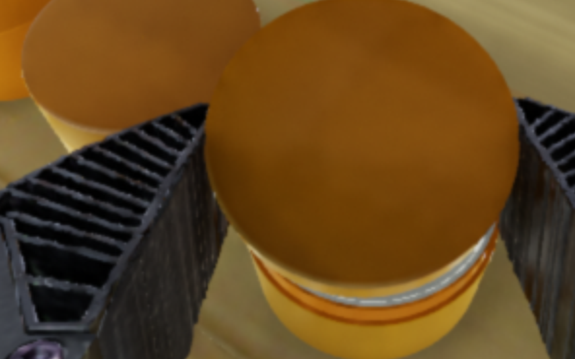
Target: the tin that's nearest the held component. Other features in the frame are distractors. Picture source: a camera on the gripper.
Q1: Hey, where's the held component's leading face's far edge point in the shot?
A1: (365, 25)

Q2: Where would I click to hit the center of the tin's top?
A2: (371, 184)

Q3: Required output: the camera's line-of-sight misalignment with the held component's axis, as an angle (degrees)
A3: 20

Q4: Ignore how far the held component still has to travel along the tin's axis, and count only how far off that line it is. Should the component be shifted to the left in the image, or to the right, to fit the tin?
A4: It should be shifted to the right.

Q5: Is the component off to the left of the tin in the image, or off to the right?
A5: It's off to the left.

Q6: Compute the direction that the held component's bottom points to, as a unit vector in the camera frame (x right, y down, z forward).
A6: [0.02, 0.33, 0.94]

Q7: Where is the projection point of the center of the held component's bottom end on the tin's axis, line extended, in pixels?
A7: (372, 151)

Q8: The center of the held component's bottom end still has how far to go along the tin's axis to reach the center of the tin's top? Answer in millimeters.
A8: 11 mm

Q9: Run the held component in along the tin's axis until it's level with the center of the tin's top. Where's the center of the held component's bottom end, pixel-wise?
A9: (360, 184)

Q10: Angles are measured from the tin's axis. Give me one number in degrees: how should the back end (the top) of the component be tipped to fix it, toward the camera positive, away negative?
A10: -15°

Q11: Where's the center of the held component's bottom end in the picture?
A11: (361, 151)
